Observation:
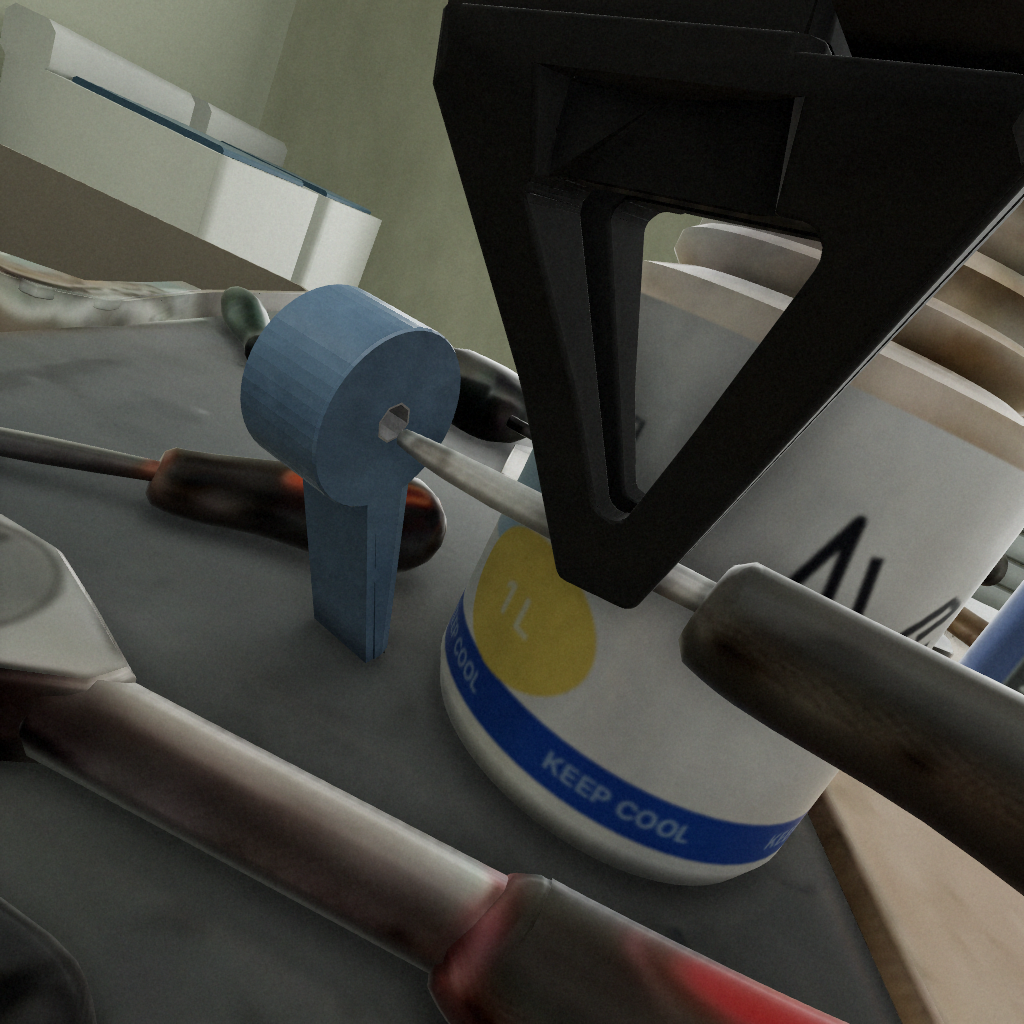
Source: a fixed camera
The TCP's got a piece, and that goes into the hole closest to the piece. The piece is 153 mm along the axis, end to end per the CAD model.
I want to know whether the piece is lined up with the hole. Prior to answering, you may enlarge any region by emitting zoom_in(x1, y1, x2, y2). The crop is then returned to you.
zoom_in(330, 360, 500, 530)
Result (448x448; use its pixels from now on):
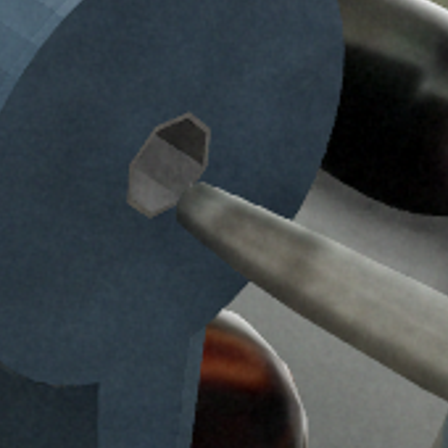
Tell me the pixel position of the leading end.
(187, 201)
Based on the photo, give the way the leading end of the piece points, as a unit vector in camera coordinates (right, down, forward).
[-0.80, -0.47, 0.37]
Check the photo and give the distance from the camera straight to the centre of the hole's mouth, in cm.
13.9 cm
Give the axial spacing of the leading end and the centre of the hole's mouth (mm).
3.6 mm
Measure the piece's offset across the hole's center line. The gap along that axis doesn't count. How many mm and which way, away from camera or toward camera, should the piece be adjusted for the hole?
0.7 mm away from the camera.
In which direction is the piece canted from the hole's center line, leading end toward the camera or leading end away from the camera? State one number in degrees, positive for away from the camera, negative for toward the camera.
-1
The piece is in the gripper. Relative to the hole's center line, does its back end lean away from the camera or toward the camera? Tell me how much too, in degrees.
away, 1°
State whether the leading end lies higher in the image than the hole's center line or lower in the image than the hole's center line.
lower
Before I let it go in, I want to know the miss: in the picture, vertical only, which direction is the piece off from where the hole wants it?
Down
